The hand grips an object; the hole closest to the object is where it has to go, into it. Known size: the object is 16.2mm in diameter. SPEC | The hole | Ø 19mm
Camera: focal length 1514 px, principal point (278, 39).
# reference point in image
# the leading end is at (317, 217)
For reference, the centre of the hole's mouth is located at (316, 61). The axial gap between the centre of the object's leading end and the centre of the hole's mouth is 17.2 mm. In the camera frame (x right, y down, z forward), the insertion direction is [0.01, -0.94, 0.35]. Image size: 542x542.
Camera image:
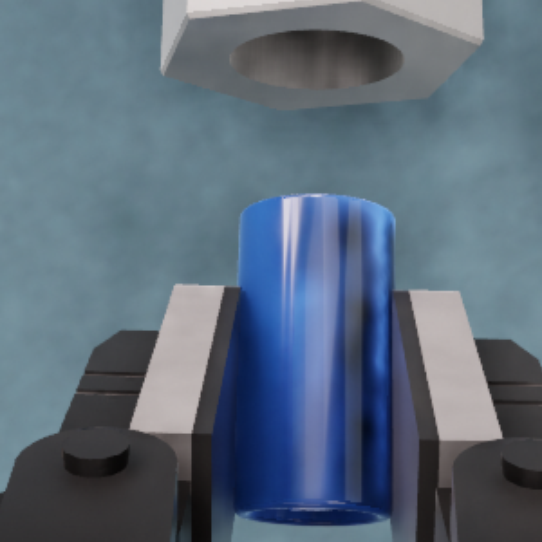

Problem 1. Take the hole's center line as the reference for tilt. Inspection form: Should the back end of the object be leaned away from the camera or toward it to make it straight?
The back end should be leaned 4° away from the camera.
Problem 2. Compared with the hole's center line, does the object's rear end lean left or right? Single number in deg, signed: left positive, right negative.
1
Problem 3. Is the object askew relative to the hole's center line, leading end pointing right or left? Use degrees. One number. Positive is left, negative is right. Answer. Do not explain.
-1
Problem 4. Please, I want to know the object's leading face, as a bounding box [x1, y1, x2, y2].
[240, 192, 395, 240]
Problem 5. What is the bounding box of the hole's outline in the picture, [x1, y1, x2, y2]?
[229, 29, 404, 89]
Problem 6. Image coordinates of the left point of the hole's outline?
(229, 60)
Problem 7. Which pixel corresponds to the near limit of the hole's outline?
(316, 29)
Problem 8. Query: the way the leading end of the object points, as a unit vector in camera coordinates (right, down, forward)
[0.02, -0.91, 0.41]
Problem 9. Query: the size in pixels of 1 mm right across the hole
9.2
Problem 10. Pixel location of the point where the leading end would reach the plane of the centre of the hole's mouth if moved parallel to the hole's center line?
(317, 62)
